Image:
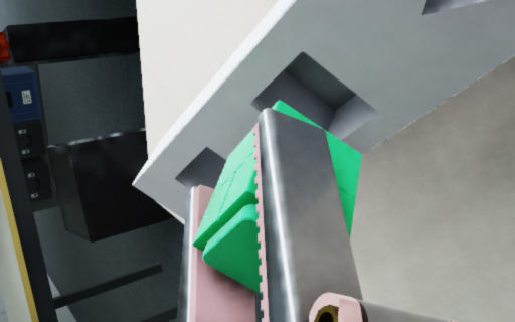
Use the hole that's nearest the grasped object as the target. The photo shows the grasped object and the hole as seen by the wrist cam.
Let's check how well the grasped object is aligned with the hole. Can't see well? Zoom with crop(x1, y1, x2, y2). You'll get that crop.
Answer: crop(80, 0, 370, 290)
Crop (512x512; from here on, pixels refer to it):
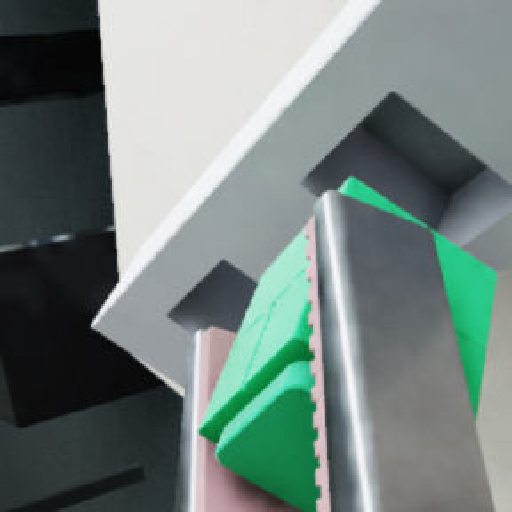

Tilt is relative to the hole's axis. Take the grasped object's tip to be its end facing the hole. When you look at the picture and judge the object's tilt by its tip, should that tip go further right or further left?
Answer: The tip should go further right.

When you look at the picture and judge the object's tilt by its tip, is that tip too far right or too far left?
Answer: The tip is too far left.

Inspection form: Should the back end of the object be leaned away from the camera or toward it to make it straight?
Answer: The back end should be leaned 6° away from the camera.

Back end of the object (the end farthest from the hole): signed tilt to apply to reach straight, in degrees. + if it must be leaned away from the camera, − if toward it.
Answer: 6°

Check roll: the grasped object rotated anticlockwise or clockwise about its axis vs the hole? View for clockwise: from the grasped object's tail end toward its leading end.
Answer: Anticlockwise

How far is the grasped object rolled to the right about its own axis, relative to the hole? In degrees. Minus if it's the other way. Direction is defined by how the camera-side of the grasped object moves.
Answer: -3

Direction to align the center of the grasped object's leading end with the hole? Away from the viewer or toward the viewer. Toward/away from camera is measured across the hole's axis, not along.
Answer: Toward

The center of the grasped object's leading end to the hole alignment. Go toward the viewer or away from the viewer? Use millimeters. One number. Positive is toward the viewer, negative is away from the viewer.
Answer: 2.5

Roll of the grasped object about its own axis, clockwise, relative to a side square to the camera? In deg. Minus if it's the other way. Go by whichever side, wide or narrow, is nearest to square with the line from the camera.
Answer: 23

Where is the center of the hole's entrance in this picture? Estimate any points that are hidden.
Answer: (408, 190)

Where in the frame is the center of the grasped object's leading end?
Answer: (374, 275)

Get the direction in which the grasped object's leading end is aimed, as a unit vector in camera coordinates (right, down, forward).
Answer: [0.23, -0.67, 0.71]

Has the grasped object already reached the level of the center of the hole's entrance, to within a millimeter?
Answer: No

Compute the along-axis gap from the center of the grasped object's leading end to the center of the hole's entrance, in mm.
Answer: 21.4 mm

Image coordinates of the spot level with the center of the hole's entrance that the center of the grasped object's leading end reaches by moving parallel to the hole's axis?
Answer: (405, 199)

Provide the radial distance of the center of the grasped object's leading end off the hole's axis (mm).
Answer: 2.5 mm

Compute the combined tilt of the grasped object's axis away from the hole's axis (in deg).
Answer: 7 degrees
